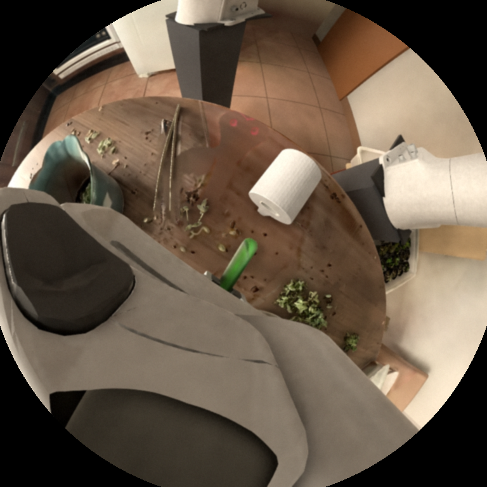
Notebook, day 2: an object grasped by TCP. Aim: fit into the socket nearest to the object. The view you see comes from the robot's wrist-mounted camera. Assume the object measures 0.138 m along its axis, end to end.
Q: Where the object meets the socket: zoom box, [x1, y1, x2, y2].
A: [170, 180, 300, 310]
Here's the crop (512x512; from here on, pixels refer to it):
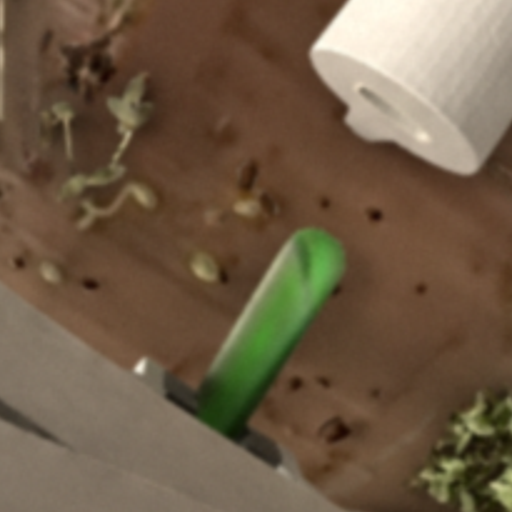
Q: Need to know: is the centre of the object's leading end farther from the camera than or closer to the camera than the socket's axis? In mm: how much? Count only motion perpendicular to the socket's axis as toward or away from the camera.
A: Can't tell exactly from this view: probably between 10.0 mm closer and 1.0 mm farther. A closer look or another angle would help.
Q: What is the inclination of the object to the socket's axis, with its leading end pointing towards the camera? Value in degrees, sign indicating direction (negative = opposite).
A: -9
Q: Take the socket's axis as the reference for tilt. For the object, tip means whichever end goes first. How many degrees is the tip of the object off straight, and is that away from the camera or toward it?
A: 9°, away from the camera
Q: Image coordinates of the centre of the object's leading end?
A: (328,236)
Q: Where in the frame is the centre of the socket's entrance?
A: (392,113)
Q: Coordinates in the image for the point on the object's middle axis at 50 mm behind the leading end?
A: (213,412)
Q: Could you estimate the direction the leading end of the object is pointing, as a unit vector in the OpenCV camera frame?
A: [0.54, -0.83, 0.15]
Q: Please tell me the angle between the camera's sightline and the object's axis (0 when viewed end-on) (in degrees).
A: 79°
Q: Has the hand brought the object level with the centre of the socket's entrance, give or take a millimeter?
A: no
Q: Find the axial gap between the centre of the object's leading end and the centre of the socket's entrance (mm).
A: 33.9 mm
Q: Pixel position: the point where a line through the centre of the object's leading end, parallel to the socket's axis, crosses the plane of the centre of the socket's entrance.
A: (410,124)
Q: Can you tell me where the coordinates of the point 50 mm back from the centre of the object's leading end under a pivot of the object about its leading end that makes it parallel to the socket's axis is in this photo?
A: (207,401)
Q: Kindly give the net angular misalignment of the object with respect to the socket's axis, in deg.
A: 9°
